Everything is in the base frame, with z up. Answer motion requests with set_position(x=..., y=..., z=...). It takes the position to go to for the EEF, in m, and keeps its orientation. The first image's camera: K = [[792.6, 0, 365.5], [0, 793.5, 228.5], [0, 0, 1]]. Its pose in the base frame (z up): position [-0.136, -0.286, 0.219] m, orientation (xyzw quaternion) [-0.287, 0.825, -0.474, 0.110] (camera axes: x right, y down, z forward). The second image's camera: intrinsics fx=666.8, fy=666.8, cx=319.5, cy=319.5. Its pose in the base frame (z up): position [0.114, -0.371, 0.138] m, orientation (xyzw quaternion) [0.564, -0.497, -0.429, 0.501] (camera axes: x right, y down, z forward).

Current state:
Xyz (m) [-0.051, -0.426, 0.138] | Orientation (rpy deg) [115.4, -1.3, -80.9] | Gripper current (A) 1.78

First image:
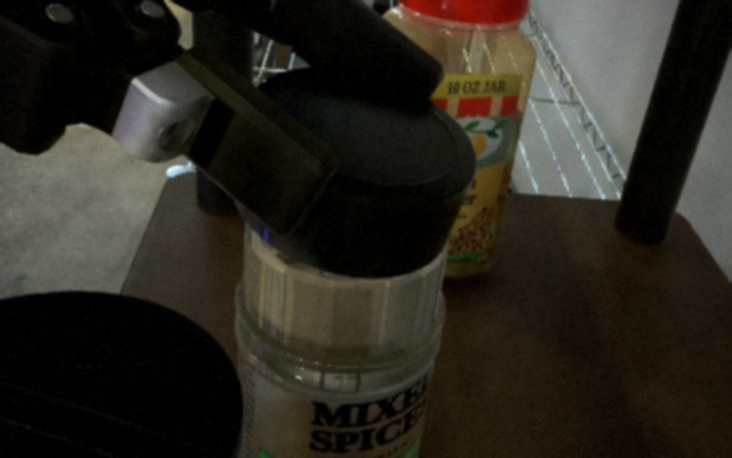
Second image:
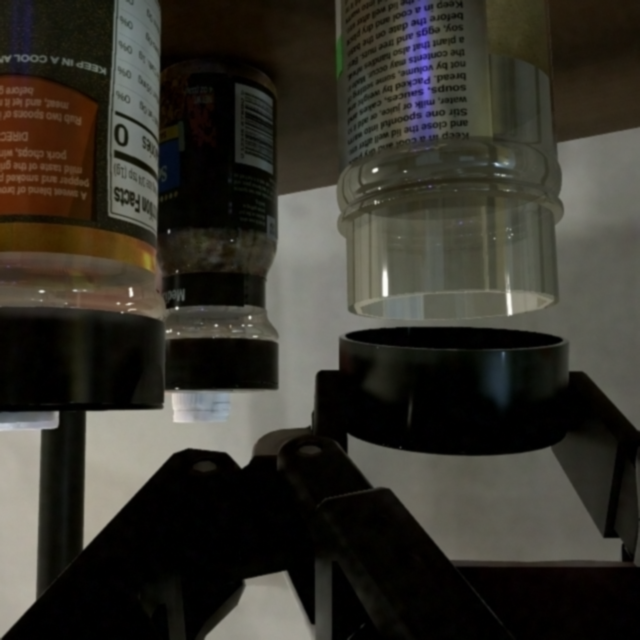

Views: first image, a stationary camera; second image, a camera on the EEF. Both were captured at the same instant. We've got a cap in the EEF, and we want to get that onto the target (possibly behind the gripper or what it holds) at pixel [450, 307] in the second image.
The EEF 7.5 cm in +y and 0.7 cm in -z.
set_position(x=-0.051, y=-0.351, z=0.131)
